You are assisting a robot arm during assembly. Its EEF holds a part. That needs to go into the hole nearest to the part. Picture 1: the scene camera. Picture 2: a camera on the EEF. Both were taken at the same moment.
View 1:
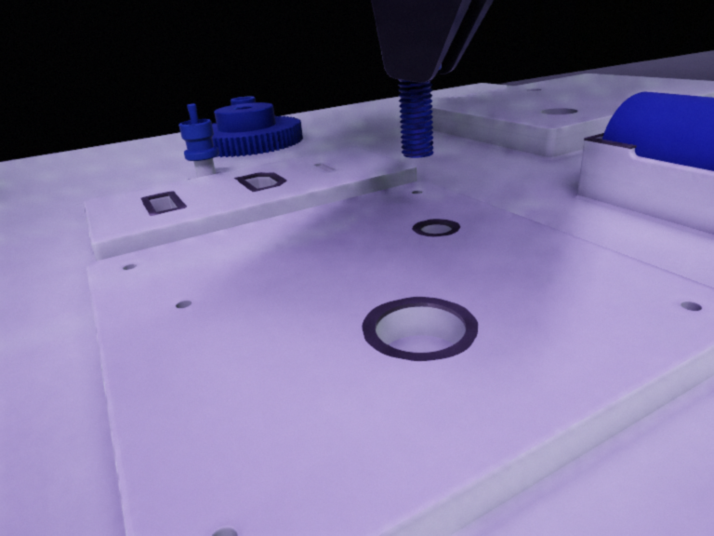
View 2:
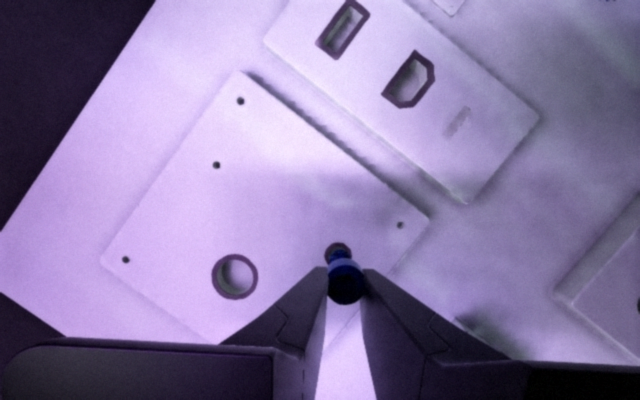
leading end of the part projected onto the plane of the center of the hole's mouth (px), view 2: (337, 246)
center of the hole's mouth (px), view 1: (436, 227)
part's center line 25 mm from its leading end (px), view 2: (344, 281)
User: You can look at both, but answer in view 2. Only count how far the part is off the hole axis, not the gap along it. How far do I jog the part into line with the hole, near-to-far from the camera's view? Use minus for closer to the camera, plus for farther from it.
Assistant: +4.7 mm
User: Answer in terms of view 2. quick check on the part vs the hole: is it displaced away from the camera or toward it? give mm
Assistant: toward the camera, 4.7 mm
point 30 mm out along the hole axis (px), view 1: (435, 115)
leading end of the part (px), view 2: (340, 259)
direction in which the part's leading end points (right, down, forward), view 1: [0.09, 0.89, 0.45]
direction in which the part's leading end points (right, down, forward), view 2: [0.01, -0.10, 0.99]
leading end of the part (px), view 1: (417, 153)
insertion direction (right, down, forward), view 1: [0.08, 0.89, 0.44]
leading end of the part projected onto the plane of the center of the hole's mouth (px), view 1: (419, 226)
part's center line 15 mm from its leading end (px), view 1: (415, 93)
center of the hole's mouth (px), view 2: (338, 256)
